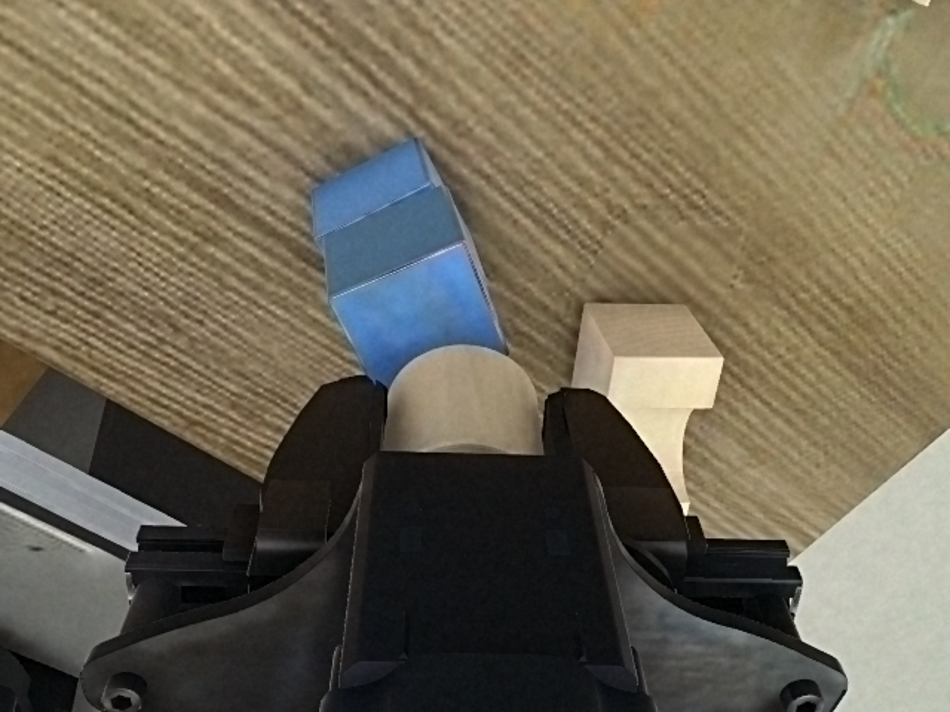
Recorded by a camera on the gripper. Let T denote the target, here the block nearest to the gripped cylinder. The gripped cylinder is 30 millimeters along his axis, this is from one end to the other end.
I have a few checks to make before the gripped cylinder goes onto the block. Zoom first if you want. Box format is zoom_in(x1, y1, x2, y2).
zoom_in(240, 210, 640, 610)
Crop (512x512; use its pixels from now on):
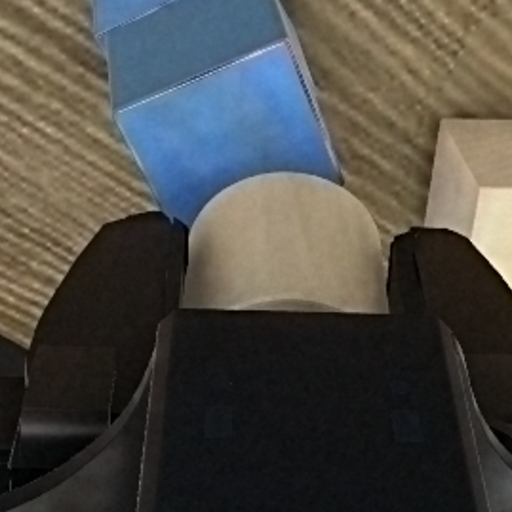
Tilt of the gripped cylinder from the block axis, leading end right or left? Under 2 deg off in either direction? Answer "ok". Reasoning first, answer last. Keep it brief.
Leading end at (284, 252)
10 mm back along its center line: (285, 292)
If it were straight, that would be at (293, 290)
The difference has a component of 9.0 px left
At about 6.87 px/mm, that's 9.0 / 6.87 = 1.3 mm
Its tail end leans asin(1.3 / 10) = 7° that way, so its leading end points right
Answer: Right
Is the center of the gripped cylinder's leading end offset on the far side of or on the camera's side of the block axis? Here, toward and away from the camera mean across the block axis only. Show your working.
Leading end at (284, 252), block at (233, 150)
Gap along the axis ≈ 16.7 mm
Pushed straight on, it lands at (269, 194)
Its miss has a component of 51.3 px away from the camera
Scale that way ≈ 5.33 px/mm
Offset = 51.3 / 5.33 = 9.6 mm
Answer: Far side
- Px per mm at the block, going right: 6.3
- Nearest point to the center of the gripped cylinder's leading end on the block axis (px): (246, 206)
